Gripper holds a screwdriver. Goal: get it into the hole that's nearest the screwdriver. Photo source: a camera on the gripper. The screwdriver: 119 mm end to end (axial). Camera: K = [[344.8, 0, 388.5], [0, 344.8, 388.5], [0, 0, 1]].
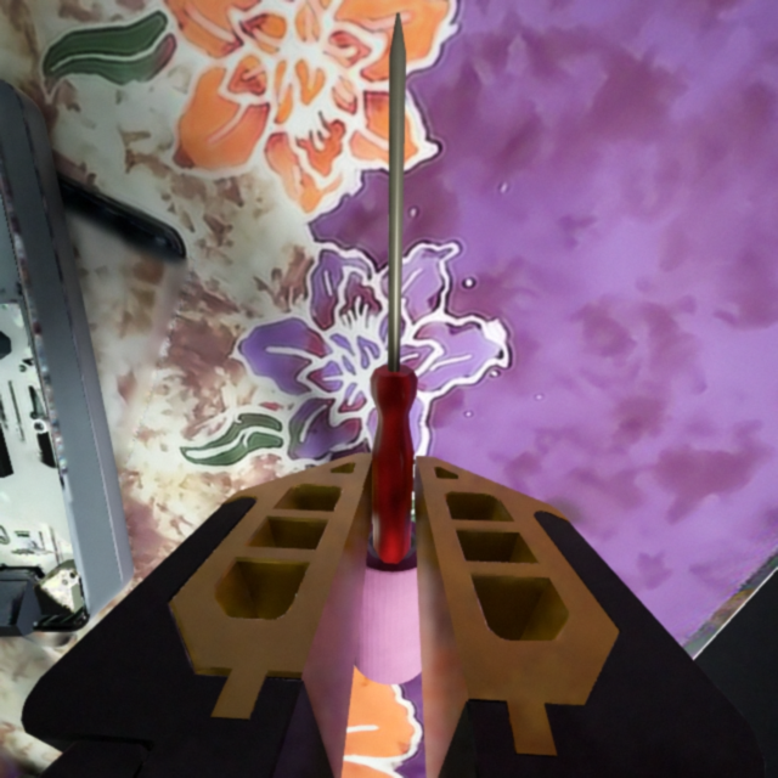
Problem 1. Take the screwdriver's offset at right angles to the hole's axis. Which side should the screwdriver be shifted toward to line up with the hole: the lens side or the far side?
the far side
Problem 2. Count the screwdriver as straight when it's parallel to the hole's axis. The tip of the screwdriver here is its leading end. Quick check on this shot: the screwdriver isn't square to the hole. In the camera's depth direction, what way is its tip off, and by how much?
Away from the camera, 11.1°
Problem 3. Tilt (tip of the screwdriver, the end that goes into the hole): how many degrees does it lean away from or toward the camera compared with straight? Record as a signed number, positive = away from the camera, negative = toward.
11.1°
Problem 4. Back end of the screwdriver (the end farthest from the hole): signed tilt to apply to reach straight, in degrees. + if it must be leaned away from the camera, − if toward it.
11.1°
